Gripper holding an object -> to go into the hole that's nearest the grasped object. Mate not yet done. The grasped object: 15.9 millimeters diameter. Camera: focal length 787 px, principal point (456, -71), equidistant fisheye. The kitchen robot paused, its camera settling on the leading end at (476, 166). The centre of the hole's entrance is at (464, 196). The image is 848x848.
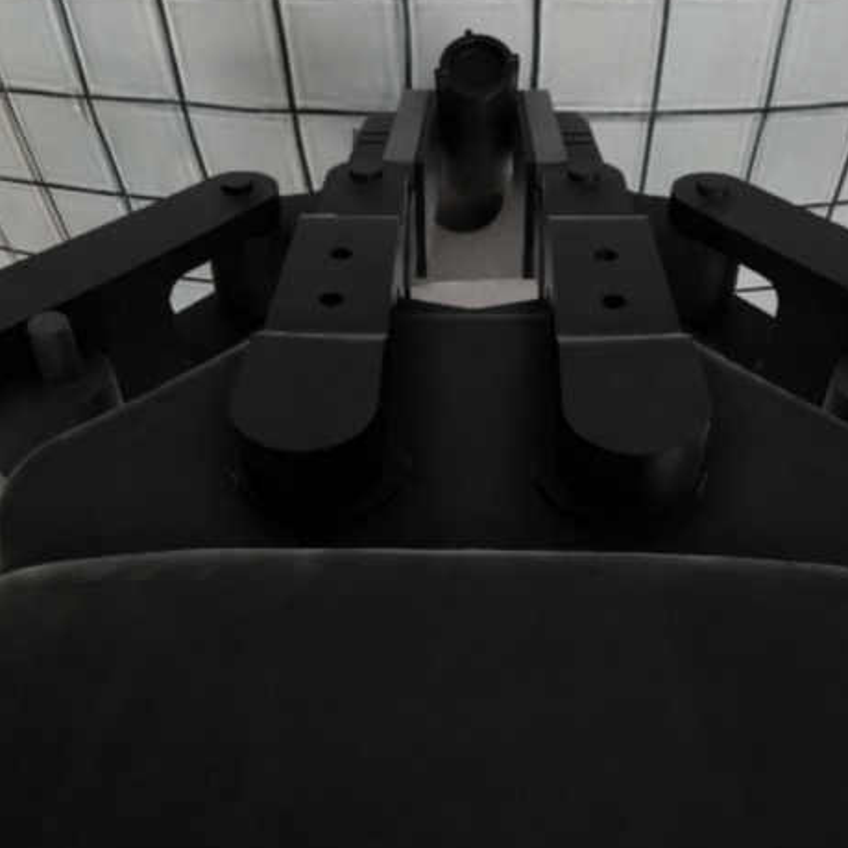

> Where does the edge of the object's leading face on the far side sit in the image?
(471, 135)

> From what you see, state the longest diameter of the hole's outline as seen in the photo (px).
80 px

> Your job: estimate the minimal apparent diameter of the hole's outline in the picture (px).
72 px

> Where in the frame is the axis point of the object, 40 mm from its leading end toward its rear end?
(477, 69)

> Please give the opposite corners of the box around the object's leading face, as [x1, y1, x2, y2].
[441, 134, 512, 198]

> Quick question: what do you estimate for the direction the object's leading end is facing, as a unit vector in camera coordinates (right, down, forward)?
[0.02, 0.68, 0.73]

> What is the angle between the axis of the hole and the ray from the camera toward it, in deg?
23 degrees

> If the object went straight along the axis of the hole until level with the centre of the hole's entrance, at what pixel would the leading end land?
(480, 188)

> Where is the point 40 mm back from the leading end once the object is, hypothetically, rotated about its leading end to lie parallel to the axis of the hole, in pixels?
(462, 72)

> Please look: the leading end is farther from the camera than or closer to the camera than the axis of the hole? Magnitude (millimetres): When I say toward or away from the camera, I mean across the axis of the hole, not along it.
Farther, 1.3 mm

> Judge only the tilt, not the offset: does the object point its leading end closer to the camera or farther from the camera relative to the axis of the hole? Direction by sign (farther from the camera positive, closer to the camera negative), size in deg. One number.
0

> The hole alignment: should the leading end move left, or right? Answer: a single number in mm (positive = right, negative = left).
-4.1

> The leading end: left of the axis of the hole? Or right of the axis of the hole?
Right

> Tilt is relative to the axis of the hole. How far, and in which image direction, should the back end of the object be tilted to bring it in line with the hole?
4° to the left

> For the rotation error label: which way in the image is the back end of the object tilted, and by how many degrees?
Right, 4°
